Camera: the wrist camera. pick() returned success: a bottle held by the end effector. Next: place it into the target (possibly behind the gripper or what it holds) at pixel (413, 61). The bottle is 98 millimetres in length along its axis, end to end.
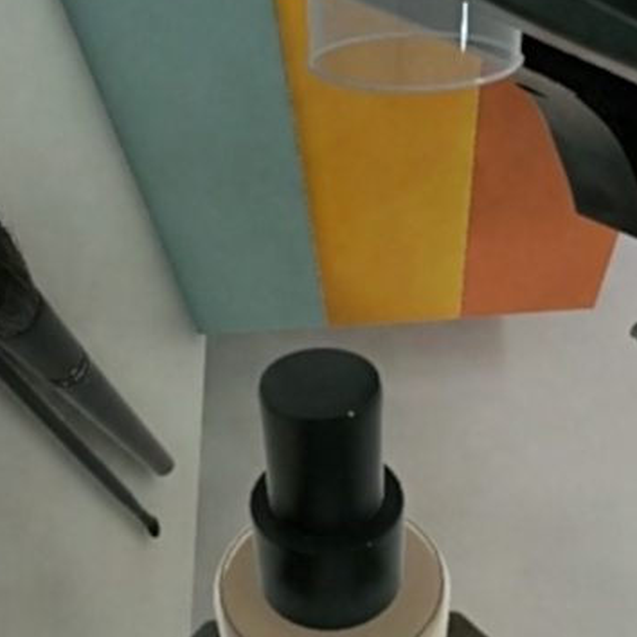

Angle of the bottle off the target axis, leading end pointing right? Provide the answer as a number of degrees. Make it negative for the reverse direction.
0

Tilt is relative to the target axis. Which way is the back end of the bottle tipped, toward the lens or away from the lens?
Away from the lens

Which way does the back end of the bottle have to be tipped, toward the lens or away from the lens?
Toward the lens

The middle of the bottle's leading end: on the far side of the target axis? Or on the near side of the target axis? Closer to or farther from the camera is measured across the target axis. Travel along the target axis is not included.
Near side

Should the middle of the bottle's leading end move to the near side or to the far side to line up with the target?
Far side
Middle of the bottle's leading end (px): (319, 378)
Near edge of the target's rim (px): (419, 90)
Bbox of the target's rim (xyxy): [314, 36, 516, 90]
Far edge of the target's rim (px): (408, 36)
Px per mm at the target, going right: 9.5
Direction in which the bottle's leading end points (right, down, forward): [-0.03, -0.74, -0.67]
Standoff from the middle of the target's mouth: 34.1 mm
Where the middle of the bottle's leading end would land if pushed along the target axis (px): (301, 88)
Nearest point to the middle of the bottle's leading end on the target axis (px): (407, 339)
